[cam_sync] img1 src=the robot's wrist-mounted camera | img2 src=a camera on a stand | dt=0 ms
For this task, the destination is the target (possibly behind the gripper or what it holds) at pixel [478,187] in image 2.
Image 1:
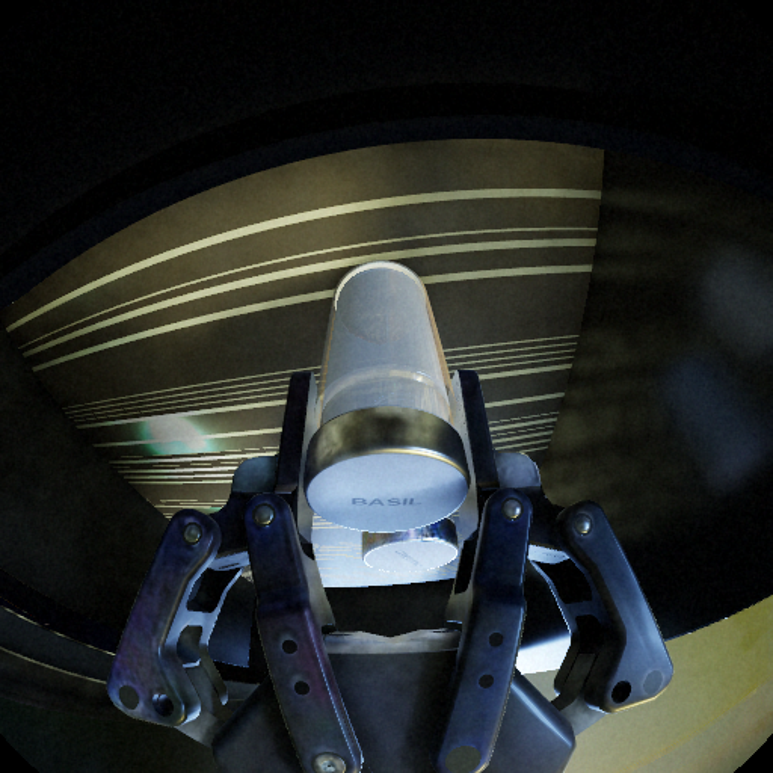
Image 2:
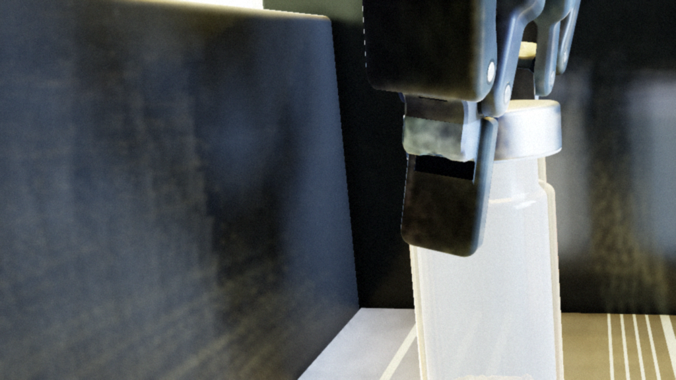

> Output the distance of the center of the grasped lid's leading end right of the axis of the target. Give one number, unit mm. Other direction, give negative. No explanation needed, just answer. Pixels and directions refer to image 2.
2

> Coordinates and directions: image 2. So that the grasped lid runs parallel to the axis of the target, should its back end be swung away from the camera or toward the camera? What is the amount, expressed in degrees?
0 degrees

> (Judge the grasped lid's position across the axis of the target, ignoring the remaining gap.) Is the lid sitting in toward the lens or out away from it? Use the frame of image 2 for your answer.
in
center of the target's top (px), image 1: (386, 426)
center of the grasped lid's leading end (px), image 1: (385, 458)
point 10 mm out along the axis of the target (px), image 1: (387, 453)
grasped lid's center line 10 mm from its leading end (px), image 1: (386, 488)
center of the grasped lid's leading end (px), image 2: (482, 153)
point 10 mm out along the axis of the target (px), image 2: (475, 154)
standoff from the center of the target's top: 10 mm
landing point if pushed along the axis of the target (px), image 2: (484, 187)
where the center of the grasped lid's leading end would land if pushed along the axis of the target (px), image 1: (384, 430)
